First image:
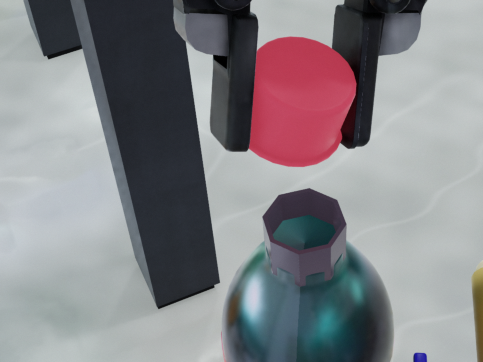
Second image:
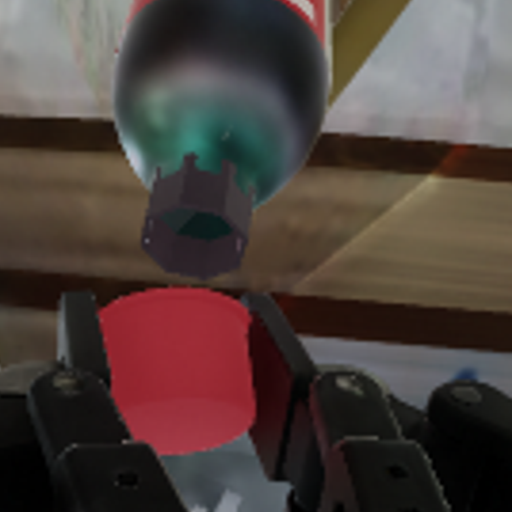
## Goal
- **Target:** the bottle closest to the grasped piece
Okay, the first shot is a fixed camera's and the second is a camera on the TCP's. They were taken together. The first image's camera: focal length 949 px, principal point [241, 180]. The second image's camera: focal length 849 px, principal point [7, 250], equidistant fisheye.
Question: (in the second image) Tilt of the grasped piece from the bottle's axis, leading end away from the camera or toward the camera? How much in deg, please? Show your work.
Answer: If it were straight, the grasped piece would be seen about 53° from end-on
It's seen about 61° from end-on
Its tail end leans 61 - 53 = 8° away from the camera, so its leading end points toward the camera
Answer: toward, 8°

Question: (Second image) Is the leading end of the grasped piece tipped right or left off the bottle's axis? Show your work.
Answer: Leading end at [168, 330]
20 mm back along its center line: [175, 423]
If it were straight, that would be at [151, 415]
The difference has a component of 25.6 px right
At about 5.41 px/mm, that's 25.6 / 5.41 = 4.7 mm
Its tail end leans asin(4.7 / 20) = 14° that way, so its leading end points left
Answer: left

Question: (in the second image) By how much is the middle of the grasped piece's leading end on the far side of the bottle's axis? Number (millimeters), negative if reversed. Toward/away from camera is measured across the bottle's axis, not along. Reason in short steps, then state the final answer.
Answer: The second image: leading end at [168, 330], bottle at [192, 243]
The first image: leading end at [286, 122], bottle at [303, 220]
Let g be the gap along the axis, d the offset away from the second image's camera, and s the offset to the right in the second image
s ≈ -1.6 mm
In the second image it looks 17.7 mm out along the axis: 0.73 g + 0.68 d = 17.7
In the first image it looks 28.2 mm out along the axis: 0.62 g - 0.75 d + 0.22 s = 28.2
Solving: g = 33.7 mm, d = -10.2 mm
Answer: -10.2
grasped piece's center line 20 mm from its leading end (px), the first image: [304, 75]
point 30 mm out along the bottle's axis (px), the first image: [302, 154]
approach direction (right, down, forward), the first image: [0.06, 0.65, 0.75]
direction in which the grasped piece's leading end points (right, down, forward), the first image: [-0.20, 0.60, 0.78]
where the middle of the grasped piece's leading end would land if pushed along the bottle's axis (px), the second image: [191, 212]
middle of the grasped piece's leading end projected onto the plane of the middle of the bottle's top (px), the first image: [289, 197]

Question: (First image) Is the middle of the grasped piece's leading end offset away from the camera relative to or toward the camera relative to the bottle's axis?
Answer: away
